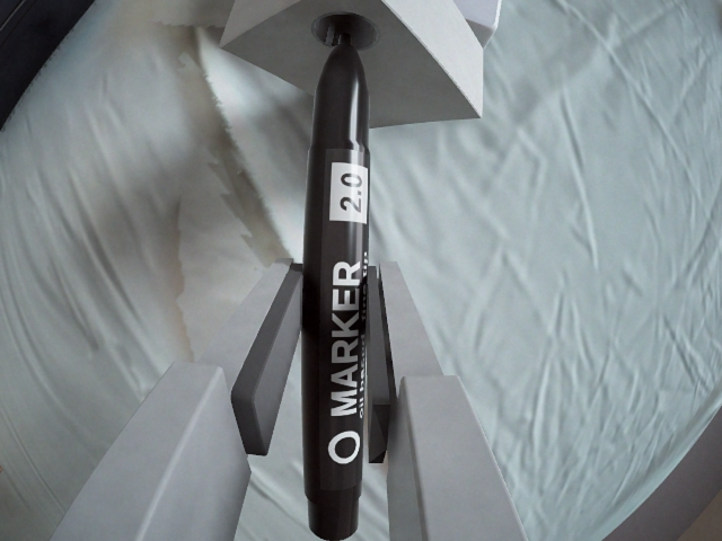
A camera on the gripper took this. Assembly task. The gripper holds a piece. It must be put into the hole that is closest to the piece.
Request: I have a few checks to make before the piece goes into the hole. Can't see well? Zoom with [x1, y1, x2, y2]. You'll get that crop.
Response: [210, 0, 460, 250]
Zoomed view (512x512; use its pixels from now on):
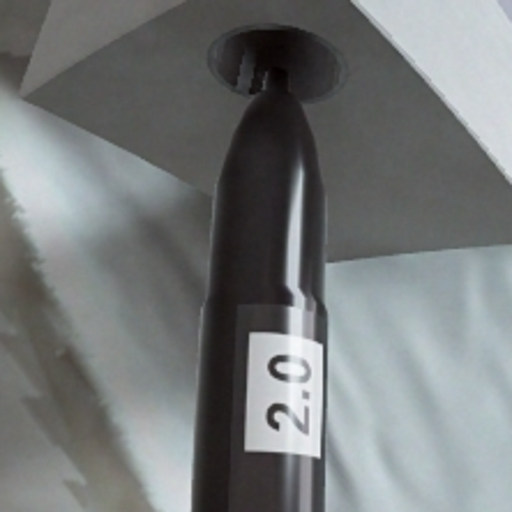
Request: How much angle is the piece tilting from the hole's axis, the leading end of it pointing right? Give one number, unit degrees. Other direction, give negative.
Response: -5
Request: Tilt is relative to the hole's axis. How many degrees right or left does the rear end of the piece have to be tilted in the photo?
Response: 5° left.
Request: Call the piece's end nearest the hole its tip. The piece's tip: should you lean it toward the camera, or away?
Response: toward
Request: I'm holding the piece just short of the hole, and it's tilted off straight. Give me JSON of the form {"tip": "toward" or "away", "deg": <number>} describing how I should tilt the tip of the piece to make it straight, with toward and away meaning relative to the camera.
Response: {"tip": "toward", "deg": 5}
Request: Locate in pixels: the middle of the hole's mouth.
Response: [277, 67]
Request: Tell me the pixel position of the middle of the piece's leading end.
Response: [277, 67]
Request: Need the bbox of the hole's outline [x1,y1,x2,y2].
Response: [214, 28, 341, 101]
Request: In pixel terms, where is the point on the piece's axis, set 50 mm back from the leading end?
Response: [260, 413]
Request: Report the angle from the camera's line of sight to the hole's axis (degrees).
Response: 54°
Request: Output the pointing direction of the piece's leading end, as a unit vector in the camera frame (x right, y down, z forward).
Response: [0.02, -1.00, 0.03]
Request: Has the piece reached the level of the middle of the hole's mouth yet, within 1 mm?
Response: Yes
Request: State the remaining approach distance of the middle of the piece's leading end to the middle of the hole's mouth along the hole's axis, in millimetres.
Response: 0.3 mm
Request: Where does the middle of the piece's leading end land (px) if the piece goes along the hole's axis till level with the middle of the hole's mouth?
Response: [278, 66]
